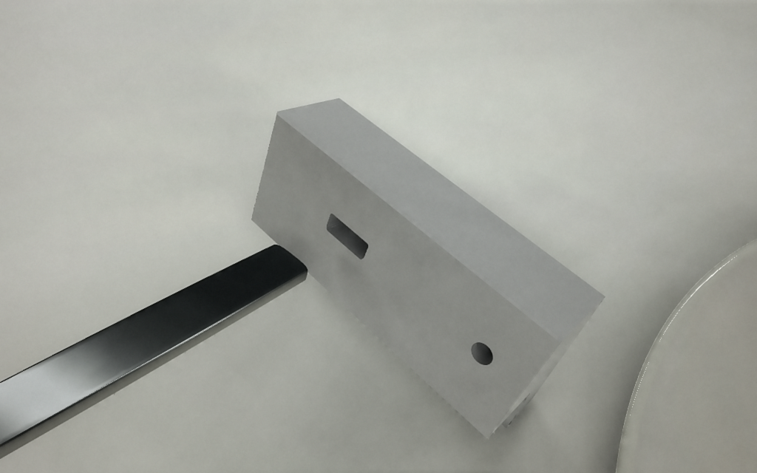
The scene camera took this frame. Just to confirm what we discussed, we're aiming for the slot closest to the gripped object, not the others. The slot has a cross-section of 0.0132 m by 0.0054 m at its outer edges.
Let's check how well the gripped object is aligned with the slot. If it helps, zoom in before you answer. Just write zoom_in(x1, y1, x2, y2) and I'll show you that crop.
zoom_in(140, 120, 400, 380)
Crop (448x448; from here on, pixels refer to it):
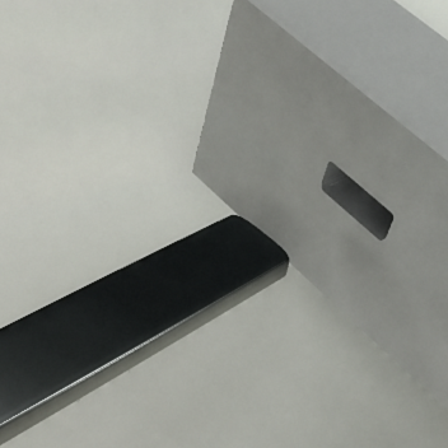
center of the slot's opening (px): (356, 201)
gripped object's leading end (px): (263, 242)
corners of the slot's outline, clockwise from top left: (329, 159), (394, 215), (383, 243), (319, 188)
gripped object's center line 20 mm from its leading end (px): (143, 309)
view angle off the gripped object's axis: 53.8 degrees
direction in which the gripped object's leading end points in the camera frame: [0.61, -0.37, 0.70]
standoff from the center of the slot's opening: 15.8 mm
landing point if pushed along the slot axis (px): (344, 205)

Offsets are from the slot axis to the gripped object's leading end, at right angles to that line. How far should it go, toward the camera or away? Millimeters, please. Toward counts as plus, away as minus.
+2.6 mm

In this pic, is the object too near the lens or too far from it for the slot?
Too far

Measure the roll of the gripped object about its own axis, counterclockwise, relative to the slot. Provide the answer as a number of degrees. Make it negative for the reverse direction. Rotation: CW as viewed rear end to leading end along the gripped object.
2.9

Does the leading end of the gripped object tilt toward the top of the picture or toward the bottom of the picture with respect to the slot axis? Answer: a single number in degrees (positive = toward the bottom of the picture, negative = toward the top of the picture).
-3.6

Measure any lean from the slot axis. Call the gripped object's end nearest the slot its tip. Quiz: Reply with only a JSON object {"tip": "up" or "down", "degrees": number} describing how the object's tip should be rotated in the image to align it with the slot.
{"tip": "down", "degrees": 3.6}
